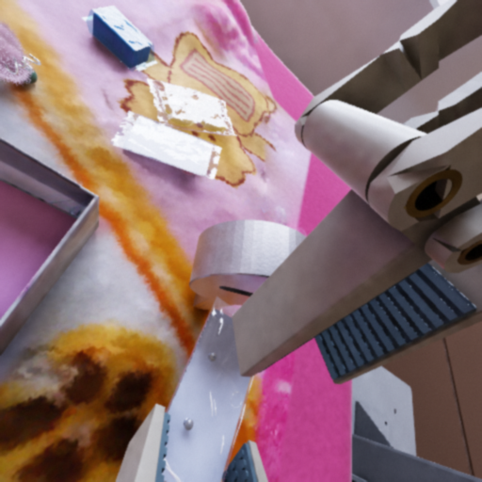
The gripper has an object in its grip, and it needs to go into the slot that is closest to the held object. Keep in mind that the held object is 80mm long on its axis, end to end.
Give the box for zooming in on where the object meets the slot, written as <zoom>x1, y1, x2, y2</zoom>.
<zoom>120, 212, 390, 482</zoom>
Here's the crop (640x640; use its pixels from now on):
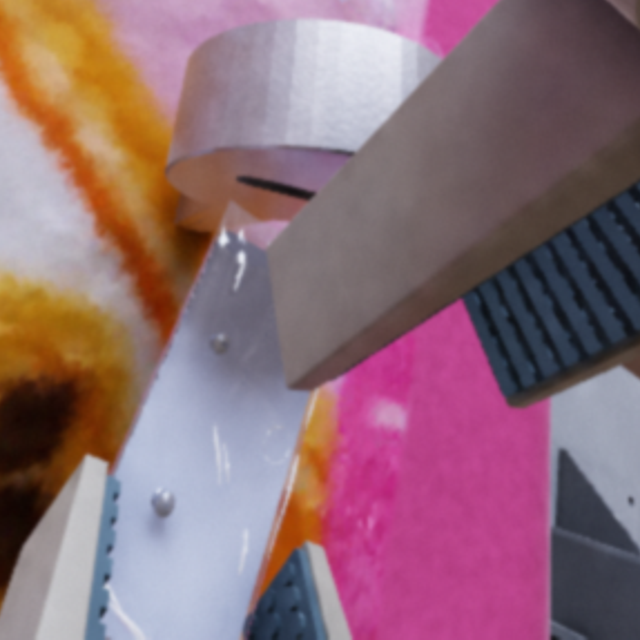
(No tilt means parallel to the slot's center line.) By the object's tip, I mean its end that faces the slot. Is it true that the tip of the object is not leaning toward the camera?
Yes
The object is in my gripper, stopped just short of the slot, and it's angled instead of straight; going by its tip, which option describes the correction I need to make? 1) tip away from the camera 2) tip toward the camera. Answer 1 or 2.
2
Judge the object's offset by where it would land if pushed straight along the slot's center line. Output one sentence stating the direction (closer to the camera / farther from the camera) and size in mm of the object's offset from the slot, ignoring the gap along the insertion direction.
The object is 10.6 mm farther from the camera.
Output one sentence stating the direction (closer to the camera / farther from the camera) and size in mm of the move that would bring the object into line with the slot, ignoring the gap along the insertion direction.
Move it 10.6 mm closer to the camera.
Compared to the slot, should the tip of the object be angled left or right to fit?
Left.
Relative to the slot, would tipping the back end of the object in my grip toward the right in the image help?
Yes
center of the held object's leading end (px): [292, 236]
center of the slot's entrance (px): [309, 196]
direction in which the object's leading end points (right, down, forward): [0.34, -0.77, 0.54]
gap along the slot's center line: 7.8 mm
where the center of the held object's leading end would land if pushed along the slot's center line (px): [295, 205]
